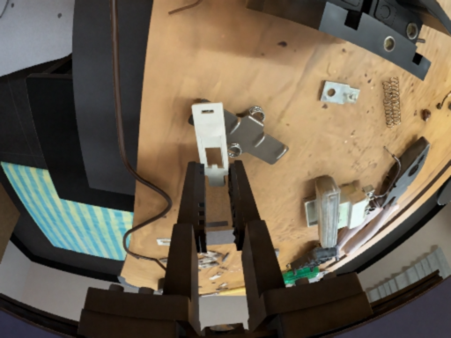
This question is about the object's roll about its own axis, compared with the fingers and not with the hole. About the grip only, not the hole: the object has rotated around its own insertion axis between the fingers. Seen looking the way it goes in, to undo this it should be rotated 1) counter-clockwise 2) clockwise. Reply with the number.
1
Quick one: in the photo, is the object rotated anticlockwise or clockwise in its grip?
It's rotated clockwise in its grip.
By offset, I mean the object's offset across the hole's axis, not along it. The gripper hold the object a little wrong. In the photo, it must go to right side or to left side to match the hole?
Left side
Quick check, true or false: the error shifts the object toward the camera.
False
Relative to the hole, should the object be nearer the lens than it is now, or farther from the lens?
Nearer
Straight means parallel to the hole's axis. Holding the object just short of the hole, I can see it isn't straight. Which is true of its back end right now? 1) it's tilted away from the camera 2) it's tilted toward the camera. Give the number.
1
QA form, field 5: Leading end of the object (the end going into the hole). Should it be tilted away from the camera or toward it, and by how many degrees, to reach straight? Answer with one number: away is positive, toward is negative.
15°
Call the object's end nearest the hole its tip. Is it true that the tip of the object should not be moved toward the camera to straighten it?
Yes
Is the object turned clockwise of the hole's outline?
Yes.
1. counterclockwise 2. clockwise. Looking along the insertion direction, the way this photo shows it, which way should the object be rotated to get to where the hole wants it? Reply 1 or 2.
1
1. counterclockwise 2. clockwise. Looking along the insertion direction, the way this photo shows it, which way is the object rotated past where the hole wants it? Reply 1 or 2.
2
